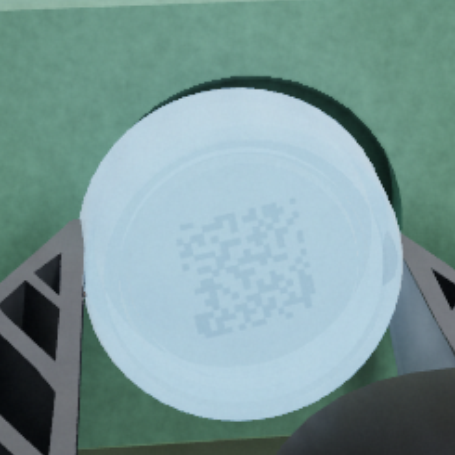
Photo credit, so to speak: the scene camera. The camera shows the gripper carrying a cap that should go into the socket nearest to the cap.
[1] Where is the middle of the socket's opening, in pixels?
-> (248, 226)

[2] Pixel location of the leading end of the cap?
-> (234, 236)

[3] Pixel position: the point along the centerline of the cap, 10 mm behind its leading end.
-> (244, 268)

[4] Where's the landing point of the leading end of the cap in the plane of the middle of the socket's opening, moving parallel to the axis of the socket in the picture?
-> (231, 225)

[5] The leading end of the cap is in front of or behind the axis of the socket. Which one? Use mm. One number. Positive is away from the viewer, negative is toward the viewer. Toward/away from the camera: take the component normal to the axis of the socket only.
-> -1

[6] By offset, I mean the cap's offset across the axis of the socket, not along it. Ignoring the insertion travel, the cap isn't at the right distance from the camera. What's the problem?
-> It's too close to the camera.

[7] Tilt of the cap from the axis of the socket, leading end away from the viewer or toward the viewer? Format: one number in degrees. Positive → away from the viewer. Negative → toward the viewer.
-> -1
